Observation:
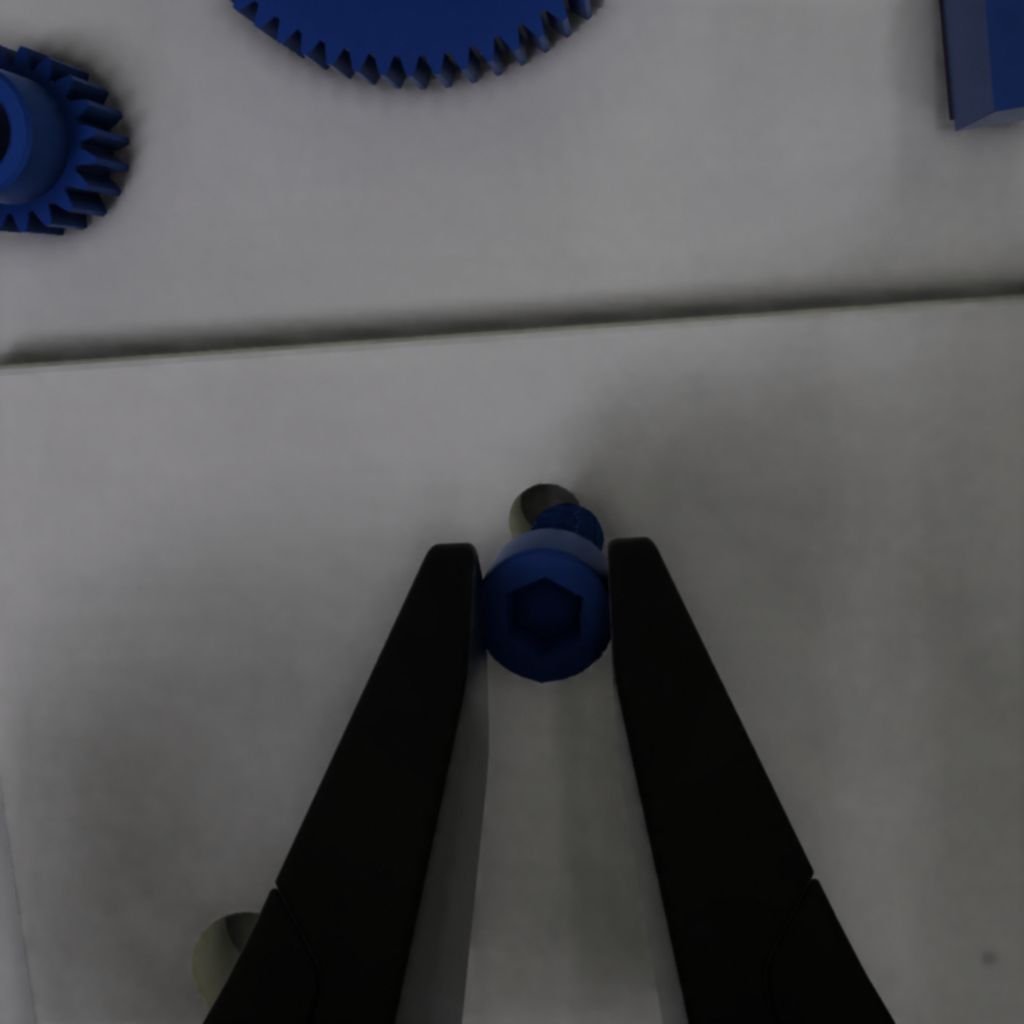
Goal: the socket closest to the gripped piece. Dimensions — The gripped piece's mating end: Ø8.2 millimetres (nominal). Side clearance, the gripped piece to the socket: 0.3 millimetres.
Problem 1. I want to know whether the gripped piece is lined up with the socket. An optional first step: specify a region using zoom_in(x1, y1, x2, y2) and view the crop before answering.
zoom_in(470, 440, 670, 640)
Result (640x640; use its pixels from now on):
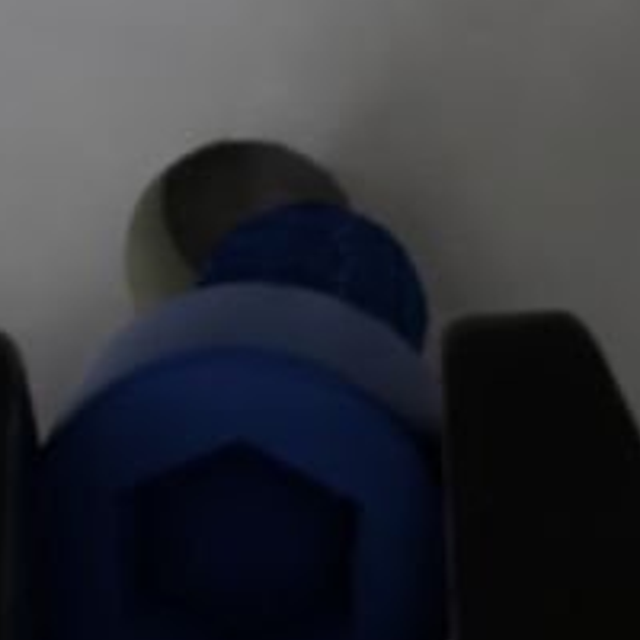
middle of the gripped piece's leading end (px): (310,311)
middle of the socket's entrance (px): (245,259)
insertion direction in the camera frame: [0.10, -0.18, 0.98]
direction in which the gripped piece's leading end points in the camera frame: [0.12, -0.24, 0.96]
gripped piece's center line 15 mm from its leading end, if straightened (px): (283,405)
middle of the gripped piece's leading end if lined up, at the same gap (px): (224,310)
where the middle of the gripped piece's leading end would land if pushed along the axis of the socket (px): (325,260)
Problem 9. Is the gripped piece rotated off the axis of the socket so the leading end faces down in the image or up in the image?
up
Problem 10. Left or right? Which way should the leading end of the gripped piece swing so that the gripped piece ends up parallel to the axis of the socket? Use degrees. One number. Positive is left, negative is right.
1
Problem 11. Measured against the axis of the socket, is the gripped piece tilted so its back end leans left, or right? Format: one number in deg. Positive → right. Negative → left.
-1
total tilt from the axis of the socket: 4°
